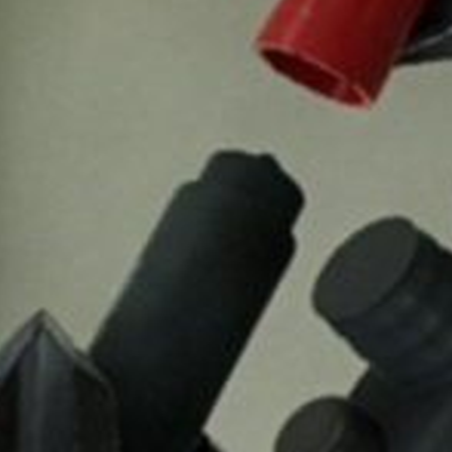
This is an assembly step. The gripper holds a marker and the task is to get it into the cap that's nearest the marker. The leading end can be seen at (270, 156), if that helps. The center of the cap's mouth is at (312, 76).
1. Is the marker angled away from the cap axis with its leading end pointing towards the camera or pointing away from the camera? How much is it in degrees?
20 degrees away
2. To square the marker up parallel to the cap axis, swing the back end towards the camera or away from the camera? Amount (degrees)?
20 degrees away
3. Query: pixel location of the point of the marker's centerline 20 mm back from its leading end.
(210, 267)
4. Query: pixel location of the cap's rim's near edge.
(318, 64)
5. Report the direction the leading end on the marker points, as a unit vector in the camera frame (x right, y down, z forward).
[0.47, -0.79, 0.39]
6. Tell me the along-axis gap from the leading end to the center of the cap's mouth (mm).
12.8
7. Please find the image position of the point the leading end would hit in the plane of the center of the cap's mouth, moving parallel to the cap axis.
(312, 77)
